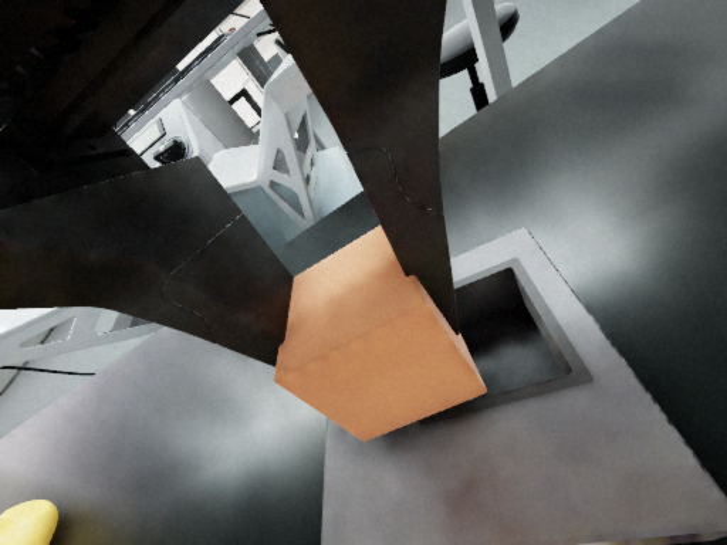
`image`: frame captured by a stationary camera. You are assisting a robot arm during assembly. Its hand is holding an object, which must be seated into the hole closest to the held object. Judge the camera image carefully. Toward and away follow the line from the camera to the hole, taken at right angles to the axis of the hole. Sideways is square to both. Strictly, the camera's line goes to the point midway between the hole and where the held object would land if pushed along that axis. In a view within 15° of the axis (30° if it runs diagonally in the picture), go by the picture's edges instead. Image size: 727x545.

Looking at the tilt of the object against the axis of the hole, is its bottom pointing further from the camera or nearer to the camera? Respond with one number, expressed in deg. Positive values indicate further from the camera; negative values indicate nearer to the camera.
-5
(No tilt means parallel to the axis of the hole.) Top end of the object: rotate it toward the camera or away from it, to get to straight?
Toward
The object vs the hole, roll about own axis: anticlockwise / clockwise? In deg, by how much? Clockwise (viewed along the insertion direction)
6 degrees anticlockwise
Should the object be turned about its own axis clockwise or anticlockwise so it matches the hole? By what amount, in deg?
6 degrees clockwise
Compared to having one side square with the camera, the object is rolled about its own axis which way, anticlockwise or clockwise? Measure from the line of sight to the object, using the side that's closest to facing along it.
clockwise
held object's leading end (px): (407, 362)
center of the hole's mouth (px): (472, 333)
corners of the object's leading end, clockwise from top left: (354, 342), (443, 297), (488, 393), (363, 443)
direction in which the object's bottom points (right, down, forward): [0.53, 0.66, 0.53]
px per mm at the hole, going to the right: 3.5
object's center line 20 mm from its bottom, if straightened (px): (374, 329)
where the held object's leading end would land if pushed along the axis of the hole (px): (411, 366)
